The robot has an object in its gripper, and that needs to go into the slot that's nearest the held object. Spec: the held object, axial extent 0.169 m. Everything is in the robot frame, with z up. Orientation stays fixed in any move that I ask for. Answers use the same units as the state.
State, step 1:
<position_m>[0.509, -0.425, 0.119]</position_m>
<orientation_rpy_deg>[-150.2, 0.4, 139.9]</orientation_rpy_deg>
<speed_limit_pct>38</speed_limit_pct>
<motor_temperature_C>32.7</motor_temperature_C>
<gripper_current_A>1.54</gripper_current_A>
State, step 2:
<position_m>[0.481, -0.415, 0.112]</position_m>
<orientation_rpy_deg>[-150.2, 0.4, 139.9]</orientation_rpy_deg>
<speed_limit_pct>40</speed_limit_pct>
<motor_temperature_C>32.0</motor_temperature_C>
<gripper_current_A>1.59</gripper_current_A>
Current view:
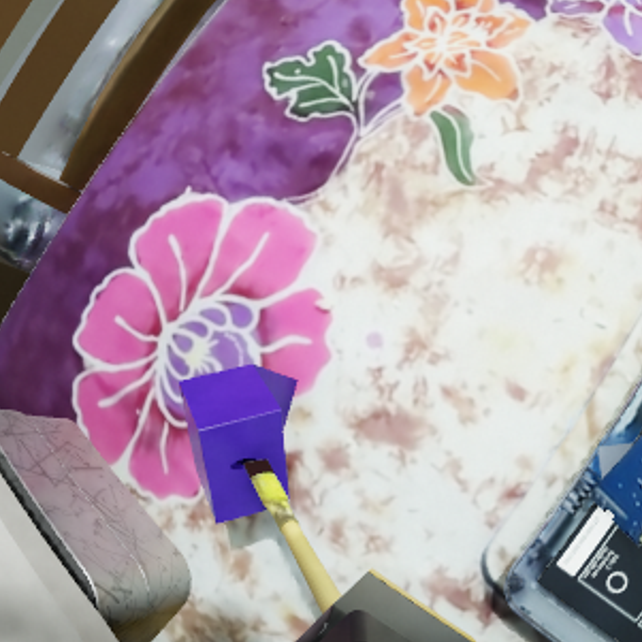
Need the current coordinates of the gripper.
[0.481, -0.415, 0.112]

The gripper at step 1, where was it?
[0.509, -0.425, 0.119]
